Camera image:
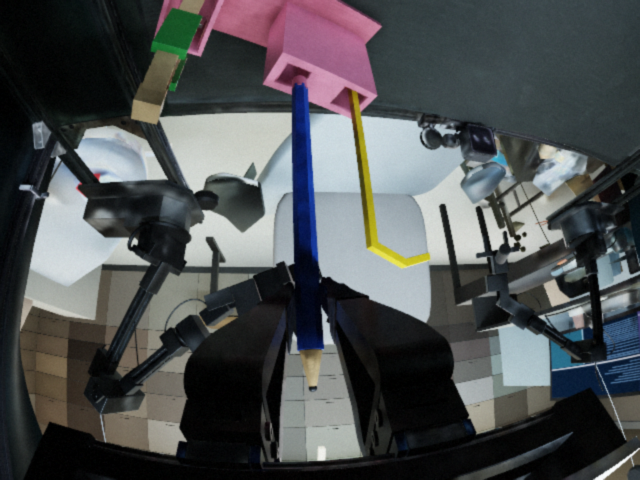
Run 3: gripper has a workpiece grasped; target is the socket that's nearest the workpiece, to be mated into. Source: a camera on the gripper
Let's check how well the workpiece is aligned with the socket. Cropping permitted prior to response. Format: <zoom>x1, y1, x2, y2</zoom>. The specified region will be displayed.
<zoom>250, 30, 350, 130</zoom>
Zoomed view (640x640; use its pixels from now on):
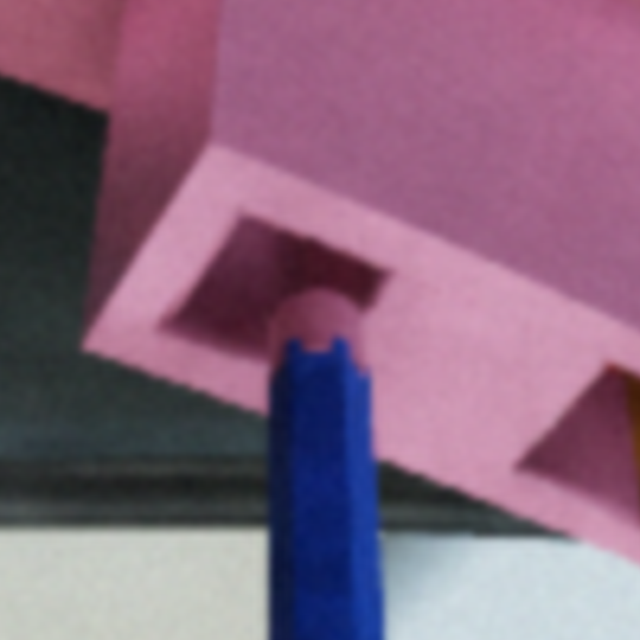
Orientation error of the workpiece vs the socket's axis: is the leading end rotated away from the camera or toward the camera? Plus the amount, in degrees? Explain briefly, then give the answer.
If it were straight, the workpiece would be seen about 40° from end-on
It's seen about 34° from end-on
Its tail end leans 40 - 34 = 6° toward the camera, so its leading end points away from the camera
=> Away, 6°
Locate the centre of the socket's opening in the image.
(274, 300)
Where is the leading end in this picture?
(317, 322)
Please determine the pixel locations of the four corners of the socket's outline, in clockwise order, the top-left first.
(236, 210), (392, 274), (308, 384), (158, 328)
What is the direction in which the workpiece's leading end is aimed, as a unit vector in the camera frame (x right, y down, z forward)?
[-0.06, -0.89, 0.45]
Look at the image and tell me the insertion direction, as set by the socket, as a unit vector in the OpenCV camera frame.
[-0.04, -0.93, 0.37]
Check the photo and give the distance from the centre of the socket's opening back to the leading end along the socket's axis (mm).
4.6 mm
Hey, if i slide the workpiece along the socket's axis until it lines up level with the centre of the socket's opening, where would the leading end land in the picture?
(317, 298)
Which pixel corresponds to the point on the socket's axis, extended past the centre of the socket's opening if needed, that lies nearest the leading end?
(273, 324)
